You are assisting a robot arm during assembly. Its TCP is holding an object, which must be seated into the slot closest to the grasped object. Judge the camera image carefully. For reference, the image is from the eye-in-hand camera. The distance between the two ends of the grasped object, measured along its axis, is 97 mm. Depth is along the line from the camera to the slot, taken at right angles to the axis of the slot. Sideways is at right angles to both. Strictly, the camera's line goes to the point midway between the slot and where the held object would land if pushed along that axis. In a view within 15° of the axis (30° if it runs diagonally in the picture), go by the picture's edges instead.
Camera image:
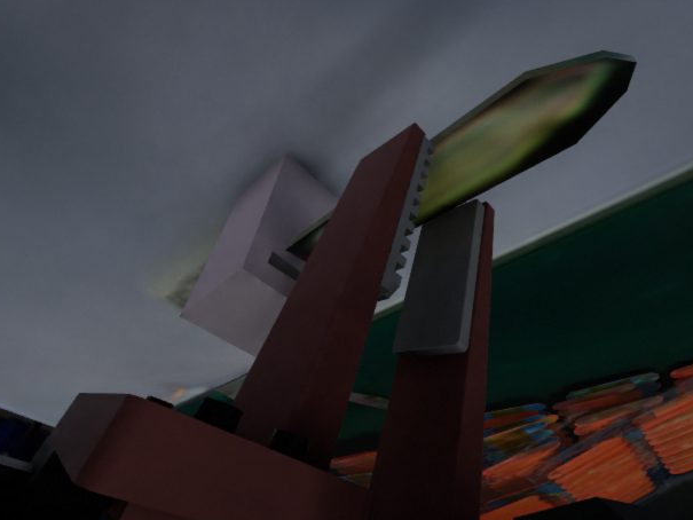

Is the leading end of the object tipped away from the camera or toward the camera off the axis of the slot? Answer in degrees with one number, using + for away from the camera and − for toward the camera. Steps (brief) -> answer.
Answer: If it were straight, the object would be seen about 55° from end-on
It's seen about 45° from end-on
Its back end leans 55 - 45 = 10° toward the camera, so its leading end points away from the camera
So: 10

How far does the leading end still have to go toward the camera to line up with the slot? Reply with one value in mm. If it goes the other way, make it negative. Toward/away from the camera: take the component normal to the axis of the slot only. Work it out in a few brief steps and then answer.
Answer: Leading end at [308, 259], slot at [292, 272]
Gap along the axis ≈ 8.6 mm
Pushed straight in, it lands at [291, 271]
Its miss has a component of 0.6 px away from the camera
Scale that way ≈ 1.78 px/mm
Offset = 0.6 / 1.78 = 0.3 mm
So: 0.3

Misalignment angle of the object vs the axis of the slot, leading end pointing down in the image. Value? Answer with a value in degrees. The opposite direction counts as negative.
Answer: -2
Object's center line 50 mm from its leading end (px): [425, 185]
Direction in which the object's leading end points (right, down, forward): [-0.68, 0.39, 0.62]
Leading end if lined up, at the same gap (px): [308, 261]
